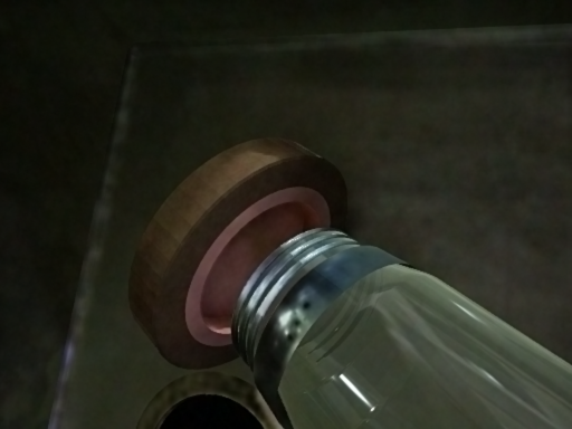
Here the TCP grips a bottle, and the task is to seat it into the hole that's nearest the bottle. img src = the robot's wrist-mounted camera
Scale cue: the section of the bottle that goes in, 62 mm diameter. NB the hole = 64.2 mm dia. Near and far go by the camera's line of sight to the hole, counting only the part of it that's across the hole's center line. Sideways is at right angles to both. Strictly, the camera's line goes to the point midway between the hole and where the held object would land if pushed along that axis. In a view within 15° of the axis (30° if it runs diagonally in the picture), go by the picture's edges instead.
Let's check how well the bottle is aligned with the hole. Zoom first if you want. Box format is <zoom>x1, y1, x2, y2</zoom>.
<zoom>180, 79, 530, 429</zoom>
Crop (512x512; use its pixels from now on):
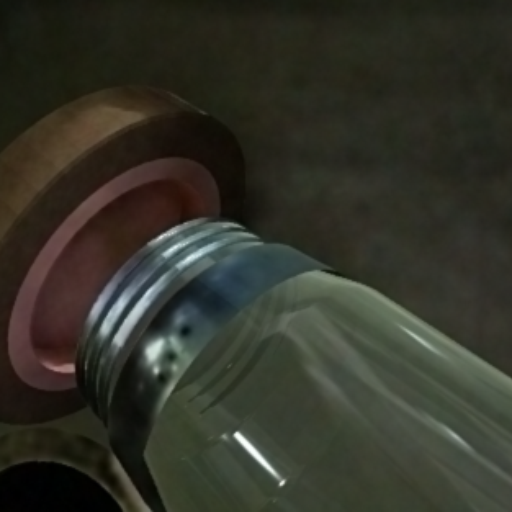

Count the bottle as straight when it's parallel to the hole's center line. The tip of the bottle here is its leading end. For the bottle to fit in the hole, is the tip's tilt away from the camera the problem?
Yes

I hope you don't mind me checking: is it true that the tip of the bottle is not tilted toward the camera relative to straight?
Yes

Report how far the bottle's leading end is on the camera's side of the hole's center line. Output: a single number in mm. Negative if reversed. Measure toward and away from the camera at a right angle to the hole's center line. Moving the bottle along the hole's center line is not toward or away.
0.0

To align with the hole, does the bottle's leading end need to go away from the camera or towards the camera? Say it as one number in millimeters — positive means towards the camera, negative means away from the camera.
0.0
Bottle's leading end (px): (173, 318)
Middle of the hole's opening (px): (126, 279)
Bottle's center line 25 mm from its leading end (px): (238, 377)
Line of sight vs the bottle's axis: 57 degrees
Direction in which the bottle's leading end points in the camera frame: [-0.61, -0.45, 0.66]
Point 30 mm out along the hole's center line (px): (202, 345)
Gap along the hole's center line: 18.8 mm
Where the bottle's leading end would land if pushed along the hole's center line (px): (126, 278)
